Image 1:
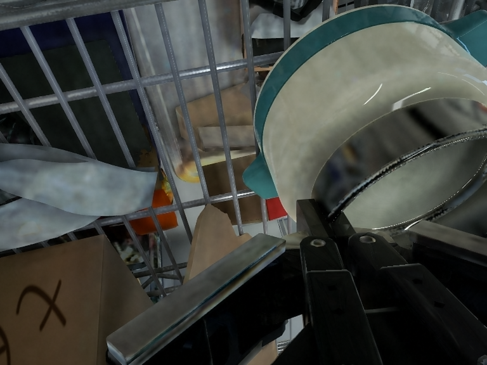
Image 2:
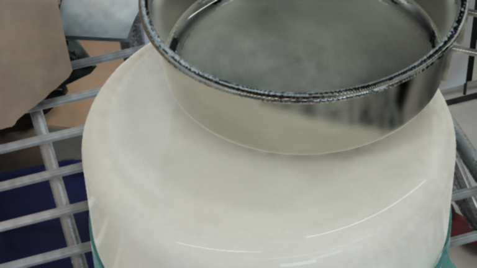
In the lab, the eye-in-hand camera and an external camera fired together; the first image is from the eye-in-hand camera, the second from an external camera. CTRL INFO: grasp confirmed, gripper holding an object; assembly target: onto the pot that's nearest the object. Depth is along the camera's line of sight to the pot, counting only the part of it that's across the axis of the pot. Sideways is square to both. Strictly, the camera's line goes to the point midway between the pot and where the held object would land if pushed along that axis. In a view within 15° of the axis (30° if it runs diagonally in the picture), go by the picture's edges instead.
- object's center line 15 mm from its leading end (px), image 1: (417, 199)
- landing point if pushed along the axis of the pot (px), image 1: (390, 158)
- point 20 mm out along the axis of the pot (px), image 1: (415, 207)
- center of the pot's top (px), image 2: (263, 114)
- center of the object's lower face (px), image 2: (303, 62)
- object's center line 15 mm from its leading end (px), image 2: (302, 25)
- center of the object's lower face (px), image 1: (401, 175)

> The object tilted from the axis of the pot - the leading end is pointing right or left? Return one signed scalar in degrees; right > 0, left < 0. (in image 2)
0

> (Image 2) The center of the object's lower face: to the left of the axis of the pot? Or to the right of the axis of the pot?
right
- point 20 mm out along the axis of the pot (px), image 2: (261, 66)
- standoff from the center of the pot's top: 11.6 mm
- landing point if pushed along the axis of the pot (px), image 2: (303, 89)

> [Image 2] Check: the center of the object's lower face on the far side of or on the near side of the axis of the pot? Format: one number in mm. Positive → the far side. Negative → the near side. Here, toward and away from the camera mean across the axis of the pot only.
11.3

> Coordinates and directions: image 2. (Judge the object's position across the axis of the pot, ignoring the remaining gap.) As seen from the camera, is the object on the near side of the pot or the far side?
far

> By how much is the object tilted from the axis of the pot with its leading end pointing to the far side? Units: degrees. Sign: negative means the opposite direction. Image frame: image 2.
0
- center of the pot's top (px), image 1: (396, 177)

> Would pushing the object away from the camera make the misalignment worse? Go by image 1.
No

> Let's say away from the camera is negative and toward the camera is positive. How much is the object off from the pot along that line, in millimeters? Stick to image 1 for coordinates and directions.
+17.0 mm

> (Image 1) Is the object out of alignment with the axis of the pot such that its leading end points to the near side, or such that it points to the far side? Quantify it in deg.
0°
